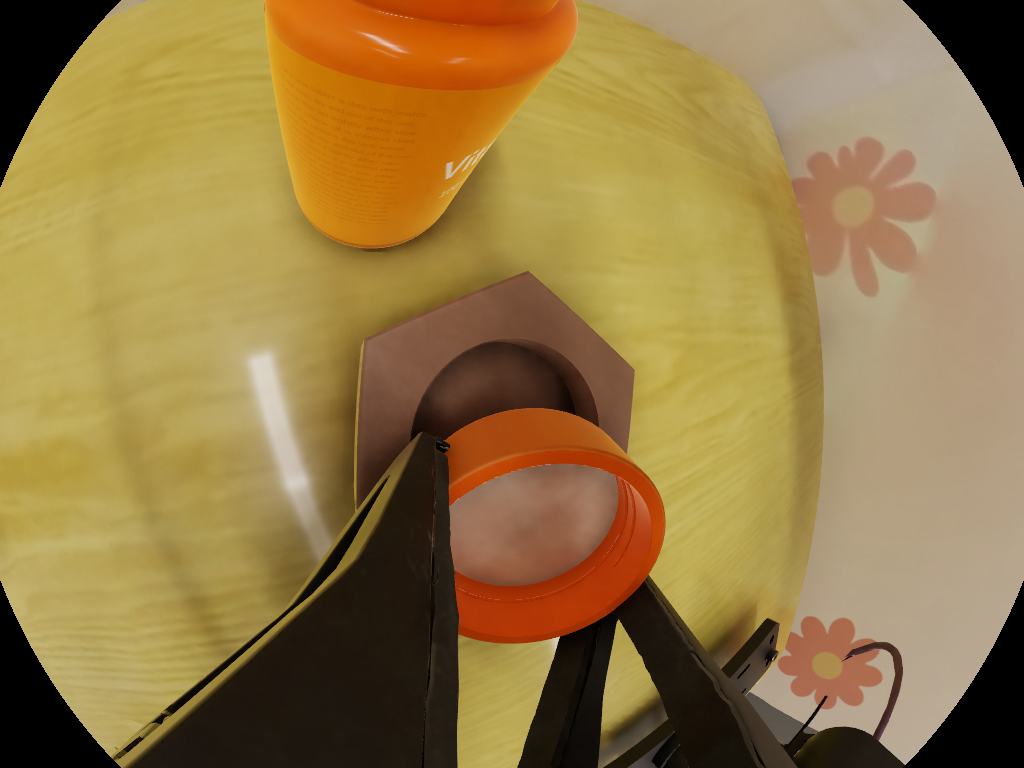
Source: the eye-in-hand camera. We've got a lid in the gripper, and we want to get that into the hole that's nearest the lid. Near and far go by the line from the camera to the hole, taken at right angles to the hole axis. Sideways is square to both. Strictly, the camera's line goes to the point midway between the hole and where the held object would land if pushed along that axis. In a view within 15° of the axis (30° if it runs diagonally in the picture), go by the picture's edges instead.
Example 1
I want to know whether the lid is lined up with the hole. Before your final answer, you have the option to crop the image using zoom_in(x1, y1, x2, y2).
zoom_in(230, 190, 770, 730)
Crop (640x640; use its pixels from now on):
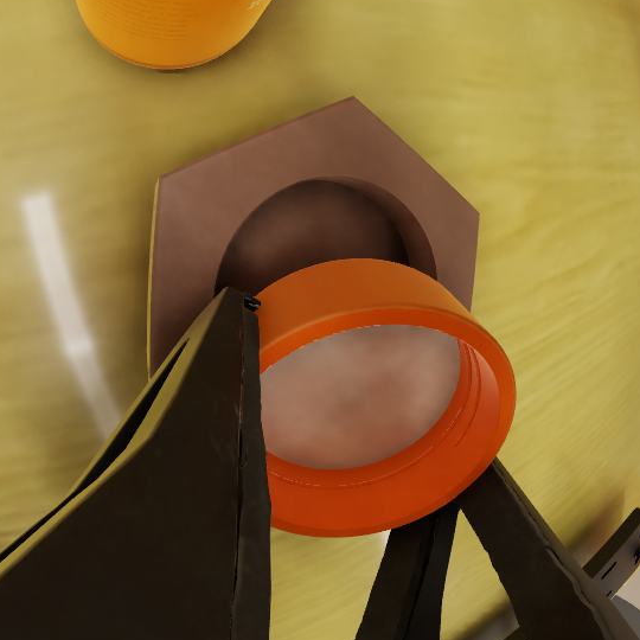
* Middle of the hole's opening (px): (337,300)
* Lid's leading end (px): (347,380)
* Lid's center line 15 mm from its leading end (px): (365,433)
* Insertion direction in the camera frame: [-0.41, -0.03, 0.91]
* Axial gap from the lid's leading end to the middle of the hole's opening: 10.5 mm

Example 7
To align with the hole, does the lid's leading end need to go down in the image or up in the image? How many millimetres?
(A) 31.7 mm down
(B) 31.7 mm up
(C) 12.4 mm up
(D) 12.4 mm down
C

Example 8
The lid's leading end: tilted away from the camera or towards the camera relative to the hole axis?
Away

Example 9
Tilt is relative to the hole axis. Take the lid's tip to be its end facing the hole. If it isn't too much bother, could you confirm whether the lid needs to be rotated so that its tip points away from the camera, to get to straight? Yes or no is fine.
No

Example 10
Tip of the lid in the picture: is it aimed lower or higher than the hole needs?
higher
